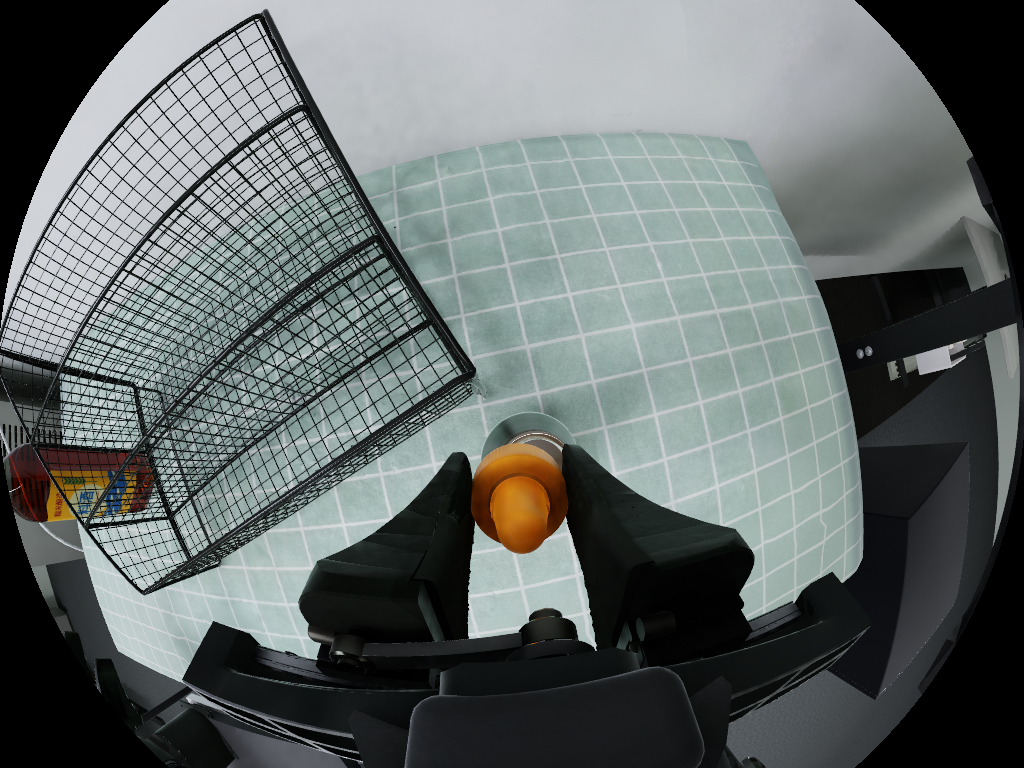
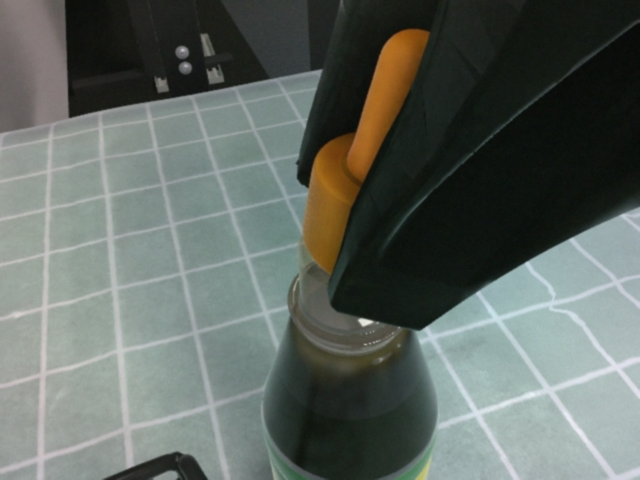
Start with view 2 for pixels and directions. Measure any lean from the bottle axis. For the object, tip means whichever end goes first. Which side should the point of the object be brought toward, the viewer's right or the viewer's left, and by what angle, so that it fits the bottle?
The viewer's right, 7°

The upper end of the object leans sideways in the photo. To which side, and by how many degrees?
Right, 7°

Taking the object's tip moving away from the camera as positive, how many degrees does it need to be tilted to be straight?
2°

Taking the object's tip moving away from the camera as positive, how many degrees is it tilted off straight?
-2°

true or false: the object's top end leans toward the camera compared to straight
false

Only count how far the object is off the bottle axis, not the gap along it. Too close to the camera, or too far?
Too close.

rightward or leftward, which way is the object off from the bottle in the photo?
rightward
